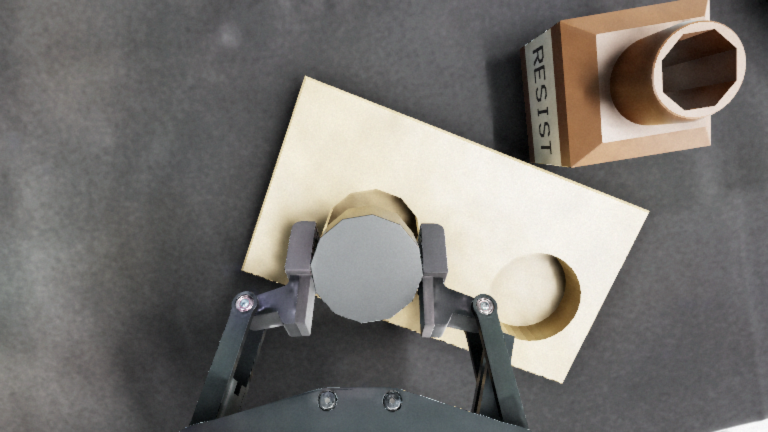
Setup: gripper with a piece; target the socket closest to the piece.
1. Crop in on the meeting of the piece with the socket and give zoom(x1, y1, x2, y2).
zoom(240, 120, 440, 320)
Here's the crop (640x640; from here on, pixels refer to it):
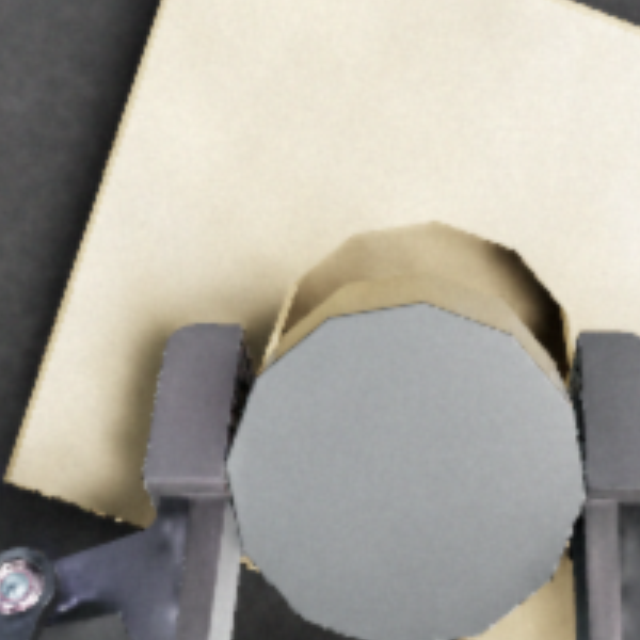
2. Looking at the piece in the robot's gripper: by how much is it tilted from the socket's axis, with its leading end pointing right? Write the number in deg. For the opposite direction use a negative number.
-1
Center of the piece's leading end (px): (411, 423)
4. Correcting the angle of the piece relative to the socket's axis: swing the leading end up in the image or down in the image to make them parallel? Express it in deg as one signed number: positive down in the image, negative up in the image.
-1
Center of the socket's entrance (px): (421, 377)
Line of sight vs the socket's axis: 14 deg
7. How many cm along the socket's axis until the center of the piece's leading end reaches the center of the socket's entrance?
Unclear when looking along the axis: about 0.00 to 1.50 cm. A look from the side would settle it.
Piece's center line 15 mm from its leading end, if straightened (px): (406, 463)
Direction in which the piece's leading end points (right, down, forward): [-0.01, -0.16, 0.99]
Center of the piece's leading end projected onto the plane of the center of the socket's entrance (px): (414, 401)
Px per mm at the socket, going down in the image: 8.0
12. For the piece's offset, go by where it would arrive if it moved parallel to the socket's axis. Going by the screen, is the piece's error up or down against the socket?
The error is down on the screen.
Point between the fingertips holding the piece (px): (410, 398)
